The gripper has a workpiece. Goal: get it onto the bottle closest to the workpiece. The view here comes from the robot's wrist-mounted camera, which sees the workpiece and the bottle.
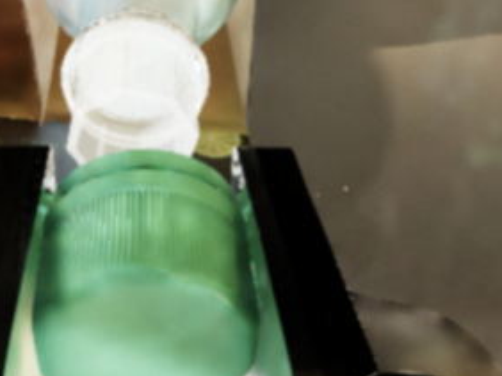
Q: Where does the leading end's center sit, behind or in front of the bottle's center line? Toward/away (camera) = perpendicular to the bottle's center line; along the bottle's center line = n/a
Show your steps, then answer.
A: Leading end at x=144, y=225, bottle at x=132, y=142
Gap along the axis ≈ 22.5 mm
Pushed straight on, it lands at x=146, y=122
Its miss has a component of 21.0 px toward the viewer
Scale that way ≈ 5.21 px/mm
Offset = 21.0 / 5.21 = 4.0 mm
Answer: in front
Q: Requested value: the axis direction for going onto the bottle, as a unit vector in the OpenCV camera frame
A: [0.00, -0.62, 0.79]
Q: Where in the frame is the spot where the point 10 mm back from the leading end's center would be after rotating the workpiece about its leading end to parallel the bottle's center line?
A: x=142, y=286
